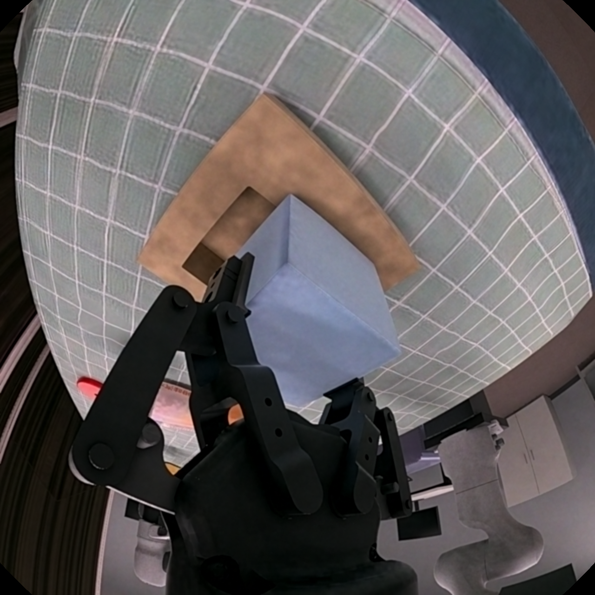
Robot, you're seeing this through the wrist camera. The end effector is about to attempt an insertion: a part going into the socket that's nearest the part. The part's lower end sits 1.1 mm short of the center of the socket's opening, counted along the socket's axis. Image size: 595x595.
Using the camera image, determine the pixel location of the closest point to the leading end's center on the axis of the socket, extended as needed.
(255, 267)
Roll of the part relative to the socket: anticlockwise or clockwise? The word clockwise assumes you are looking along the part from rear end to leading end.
anticlockwise
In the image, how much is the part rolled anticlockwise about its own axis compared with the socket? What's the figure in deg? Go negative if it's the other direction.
3
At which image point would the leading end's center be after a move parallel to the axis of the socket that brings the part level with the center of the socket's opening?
(294, 267)
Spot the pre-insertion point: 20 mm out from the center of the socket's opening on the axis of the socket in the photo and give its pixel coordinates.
(251, 287)
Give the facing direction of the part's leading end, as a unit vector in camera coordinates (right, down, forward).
[-0.01, -0.66, 0.75]
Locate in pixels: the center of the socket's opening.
(256, 266)
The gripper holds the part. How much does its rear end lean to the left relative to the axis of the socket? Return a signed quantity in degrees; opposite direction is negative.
-1
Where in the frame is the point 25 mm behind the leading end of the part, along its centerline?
(295, 294)
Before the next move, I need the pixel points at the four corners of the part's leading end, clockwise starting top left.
(291, 191), (374, 264), (297, 323), (217, 273)
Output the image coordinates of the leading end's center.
(294, 268)
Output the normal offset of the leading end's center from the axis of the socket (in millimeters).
24
